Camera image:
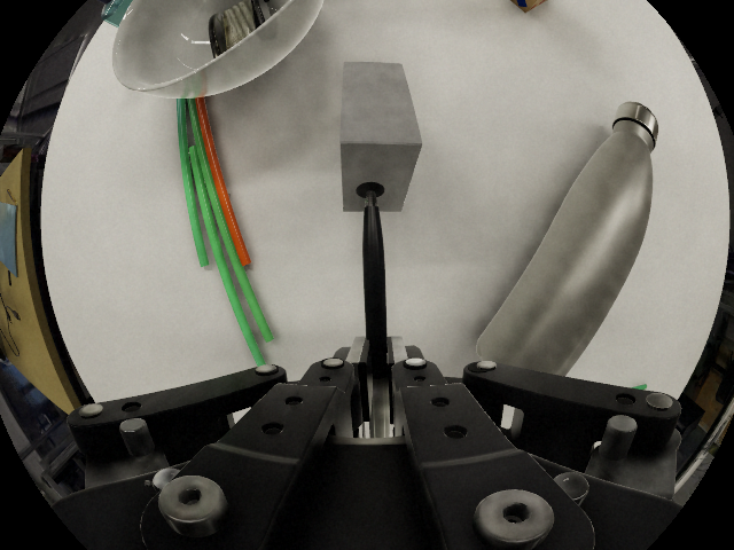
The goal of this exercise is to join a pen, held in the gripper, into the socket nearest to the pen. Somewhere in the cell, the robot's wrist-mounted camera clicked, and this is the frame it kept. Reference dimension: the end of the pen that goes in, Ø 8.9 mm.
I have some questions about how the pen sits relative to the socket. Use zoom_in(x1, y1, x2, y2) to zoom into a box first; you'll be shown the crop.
zoom_in(320, 140, 440, 260)
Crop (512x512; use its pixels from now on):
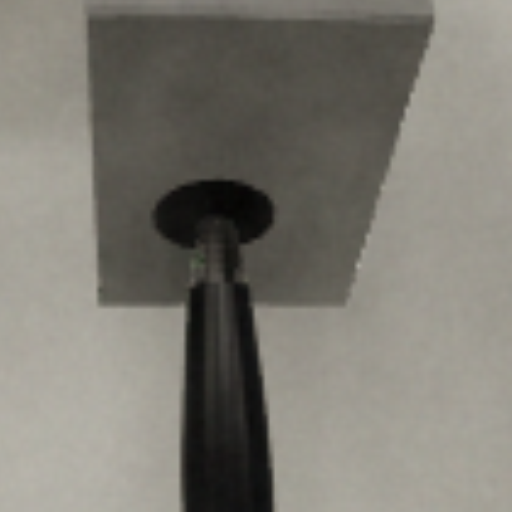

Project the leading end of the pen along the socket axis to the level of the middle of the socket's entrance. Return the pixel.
[214, 192]

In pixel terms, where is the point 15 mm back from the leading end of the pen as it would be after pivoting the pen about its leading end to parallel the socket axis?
[222, 354]

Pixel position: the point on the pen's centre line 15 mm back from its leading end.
[222, 373]

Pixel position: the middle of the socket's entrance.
[213, 216]

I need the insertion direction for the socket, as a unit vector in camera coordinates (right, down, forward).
[-0.03, -0.95, 0.31]

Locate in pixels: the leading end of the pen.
[215, 219]

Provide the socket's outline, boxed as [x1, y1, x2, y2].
[152, 179, 275, 250]

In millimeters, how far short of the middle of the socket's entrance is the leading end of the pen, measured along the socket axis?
3.2 mm

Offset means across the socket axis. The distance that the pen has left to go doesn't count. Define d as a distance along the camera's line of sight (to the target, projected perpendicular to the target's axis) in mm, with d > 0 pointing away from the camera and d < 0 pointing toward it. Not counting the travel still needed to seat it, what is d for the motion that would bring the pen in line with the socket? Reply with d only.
4.0

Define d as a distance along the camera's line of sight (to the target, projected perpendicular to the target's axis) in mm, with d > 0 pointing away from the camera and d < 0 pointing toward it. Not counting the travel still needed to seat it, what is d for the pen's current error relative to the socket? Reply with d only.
-4.0

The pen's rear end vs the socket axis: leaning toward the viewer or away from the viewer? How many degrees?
21° away

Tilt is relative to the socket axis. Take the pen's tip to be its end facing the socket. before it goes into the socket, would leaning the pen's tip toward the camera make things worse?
yes

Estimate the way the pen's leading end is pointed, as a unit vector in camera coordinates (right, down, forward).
[-0.04, -1.00, -0.06]
